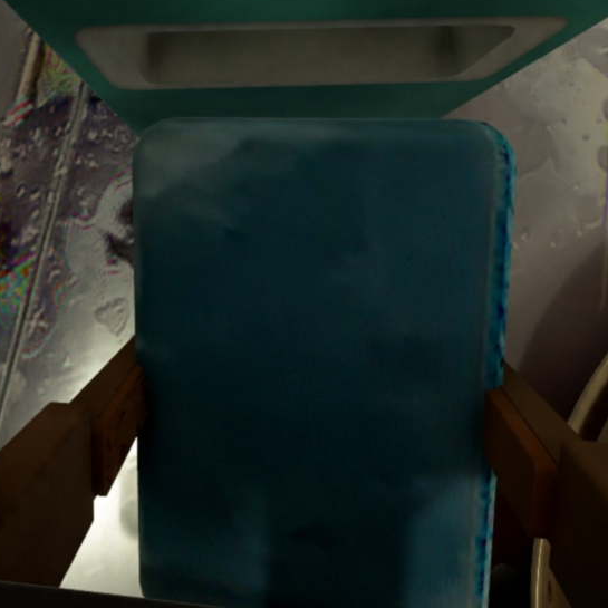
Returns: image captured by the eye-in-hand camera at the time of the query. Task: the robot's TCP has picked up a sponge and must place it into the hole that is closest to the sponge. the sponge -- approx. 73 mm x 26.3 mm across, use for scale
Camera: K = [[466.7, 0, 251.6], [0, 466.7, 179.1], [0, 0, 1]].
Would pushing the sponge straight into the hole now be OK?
Not yet. Tilt the sponge's rear end 4° to the right and 13° toward the viewer, pivoting on its leading end. Roll it 8° clockwise, as seen from its rear end. Then guide it straight in.
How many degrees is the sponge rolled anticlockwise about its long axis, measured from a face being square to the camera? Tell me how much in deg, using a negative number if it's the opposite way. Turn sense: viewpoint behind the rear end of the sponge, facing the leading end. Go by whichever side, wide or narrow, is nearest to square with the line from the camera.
-2
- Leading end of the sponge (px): (315, 119)
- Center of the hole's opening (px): (312, 58)
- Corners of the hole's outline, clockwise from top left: (116, 33), (527, 23), (455, 77), (147, 85)
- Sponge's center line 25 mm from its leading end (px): (312, 236)
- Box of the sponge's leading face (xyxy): [148, 116, 499, 121]
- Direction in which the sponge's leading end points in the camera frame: [0.01, -0.99, -0.10]
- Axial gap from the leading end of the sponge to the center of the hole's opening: 13.4 mm
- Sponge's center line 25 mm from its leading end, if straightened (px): (321, 239)
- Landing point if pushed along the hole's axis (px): (311, 57)
